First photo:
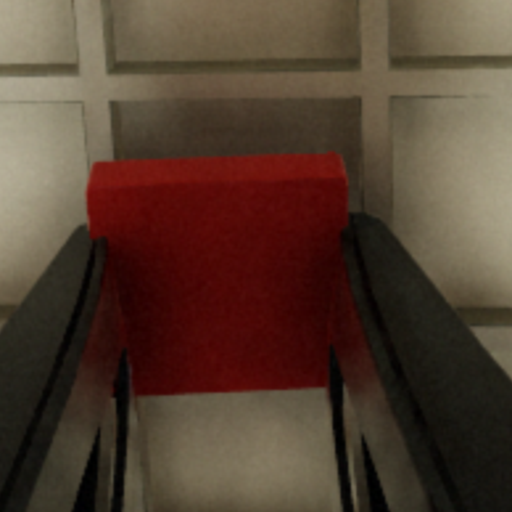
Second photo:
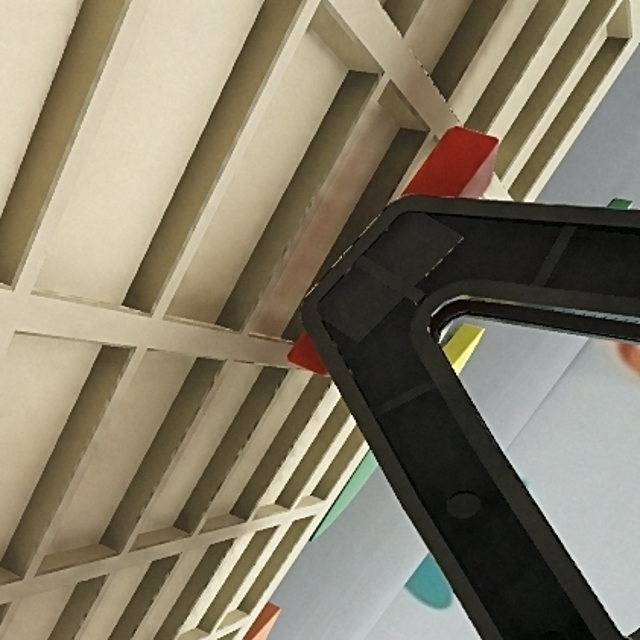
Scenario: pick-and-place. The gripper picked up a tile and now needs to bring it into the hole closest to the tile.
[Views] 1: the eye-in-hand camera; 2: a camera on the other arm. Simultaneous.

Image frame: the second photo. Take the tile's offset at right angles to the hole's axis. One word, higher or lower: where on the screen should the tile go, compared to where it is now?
higher
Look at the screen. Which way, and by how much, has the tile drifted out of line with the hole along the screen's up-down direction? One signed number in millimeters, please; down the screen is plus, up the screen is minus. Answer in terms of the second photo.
+2 mm
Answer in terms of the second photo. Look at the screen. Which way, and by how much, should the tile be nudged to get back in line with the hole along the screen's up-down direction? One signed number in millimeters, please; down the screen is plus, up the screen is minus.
-2 mm
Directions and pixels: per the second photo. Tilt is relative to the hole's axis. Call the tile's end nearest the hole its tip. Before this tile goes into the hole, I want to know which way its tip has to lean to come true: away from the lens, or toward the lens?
Away from the lens
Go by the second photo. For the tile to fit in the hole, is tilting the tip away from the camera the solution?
Yes
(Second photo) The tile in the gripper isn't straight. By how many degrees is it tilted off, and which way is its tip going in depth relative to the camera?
6°, tip toward the camera
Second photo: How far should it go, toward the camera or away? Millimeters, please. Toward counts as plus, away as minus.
-2 mm
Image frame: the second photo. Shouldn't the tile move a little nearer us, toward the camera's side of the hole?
No
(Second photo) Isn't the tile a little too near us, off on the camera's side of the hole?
Yes
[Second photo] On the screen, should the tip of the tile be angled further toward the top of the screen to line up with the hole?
No
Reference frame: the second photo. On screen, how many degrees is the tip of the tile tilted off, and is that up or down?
6°, up
